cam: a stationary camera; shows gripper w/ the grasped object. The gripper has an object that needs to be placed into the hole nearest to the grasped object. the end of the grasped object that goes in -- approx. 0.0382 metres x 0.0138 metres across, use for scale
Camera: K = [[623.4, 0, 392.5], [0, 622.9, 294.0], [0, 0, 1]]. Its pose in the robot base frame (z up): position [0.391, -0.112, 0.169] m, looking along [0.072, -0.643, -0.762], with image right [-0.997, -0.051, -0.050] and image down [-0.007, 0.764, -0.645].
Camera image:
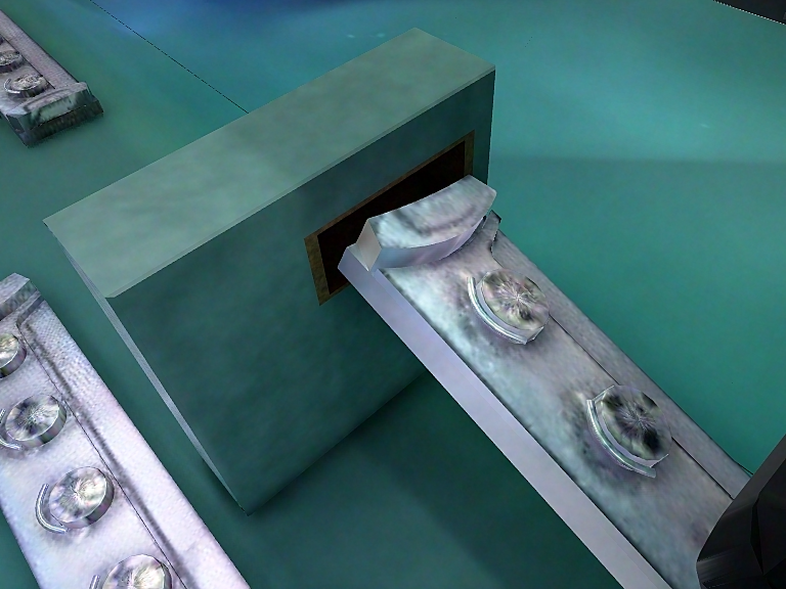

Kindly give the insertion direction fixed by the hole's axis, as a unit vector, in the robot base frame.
[0.71, -0.70, 0.00]

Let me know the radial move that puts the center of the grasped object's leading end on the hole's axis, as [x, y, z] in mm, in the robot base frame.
[-0.6, -0.6, -3.7]

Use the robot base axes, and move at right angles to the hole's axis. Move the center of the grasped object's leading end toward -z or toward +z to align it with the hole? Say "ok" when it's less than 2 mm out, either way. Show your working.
Move toward the bottom of the picture ≈ 1.5 mm, along [0.57, 0.58, -0.58]
Move away from the viewer ≈ 3.5 mm, along [-0.41, -0.41, -0.81]
z: 1.5 × -0.58 + 3.5 × -0.81 = -3.7 mm
Final answer: -z

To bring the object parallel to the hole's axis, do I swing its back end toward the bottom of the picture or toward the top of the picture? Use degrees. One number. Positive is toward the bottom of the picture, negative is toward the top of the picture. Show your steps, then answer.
Leading end at (410, 216)
50 mm back along its center line: (577, 389)
If it were straight, that would be at (603, 351)
The difference has a component of 47.2 px toward the bottom of the picture
At about 5.36 px/mm, that's 47.2 / 5.36 = 8.8 mm
Its back end leans asin(8.8 / 50) = 10° that way, so its leading end points toward the top of the picture
Final answer: -10

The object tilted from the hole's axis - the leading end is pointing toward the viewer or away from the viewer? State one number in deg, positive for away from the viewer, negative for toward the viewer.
-14

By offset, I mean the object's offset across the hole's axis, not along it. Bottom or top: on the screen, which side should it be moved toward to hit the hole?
bottom

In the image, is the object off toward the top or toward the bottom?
Top

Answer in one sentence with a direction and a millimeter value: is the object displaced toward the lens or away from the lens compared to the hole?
It is displaced 3.5 mm toward the lens.

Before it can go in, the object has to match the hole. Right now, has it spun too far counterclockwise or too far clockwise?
clockwise
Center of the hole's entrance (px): (398, 216)
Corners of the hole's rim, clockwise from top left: (317, 235), (465, 139), (463, 201), (329, 294)
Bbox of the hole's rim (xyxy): [317, 139, 465, 294]
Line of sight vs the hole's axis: 56°
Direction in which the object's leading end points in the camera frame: [-0.65, -0.71, 0.26]
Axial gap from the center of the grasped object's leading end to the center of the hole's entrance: 5.0 mm
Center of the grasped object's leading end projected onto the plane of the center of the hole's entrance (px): (394, 206)
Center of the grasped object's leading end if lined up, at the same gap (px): (413, 227)
